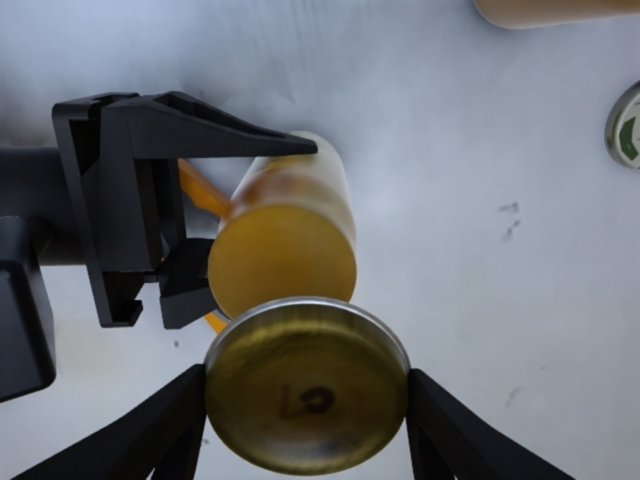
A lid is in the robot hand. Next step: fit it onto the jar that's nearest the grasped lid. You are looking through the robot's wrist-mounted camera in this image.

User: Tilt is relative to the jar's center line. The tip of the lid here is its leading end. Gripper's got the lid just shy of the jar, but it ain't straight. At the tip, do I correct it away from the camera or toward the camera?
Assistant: Toward
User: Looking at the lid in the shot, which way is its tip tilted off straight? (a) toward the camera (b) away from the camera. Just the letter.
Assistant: b
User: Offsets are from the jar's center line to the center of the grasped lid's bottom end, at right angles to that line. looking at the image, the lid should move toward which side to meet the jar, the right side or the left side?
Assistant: the left side
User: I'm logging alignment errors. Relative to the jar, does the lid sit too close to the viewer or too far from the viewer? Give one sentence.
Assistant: It sits too far from the viewer.
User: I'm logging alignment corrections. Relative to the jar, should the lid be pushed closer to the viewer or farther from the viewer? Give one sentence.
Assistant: It should be pushed closer to the viewer.
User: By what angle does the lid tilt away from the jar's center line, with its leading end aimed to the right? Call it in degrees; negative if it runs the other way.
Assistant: -0.6
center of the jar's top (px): (281, 281)
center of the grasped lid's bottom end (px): (307, 382)
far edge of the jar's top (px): (277, 339)
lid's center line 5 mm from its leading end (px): (307, 395)
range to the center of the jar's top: 14.0 cm
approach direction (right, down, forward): [0.00, -0.41, 0.91]
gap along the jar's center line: 31 mm
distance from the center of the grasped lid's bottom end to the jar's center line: 18 mm
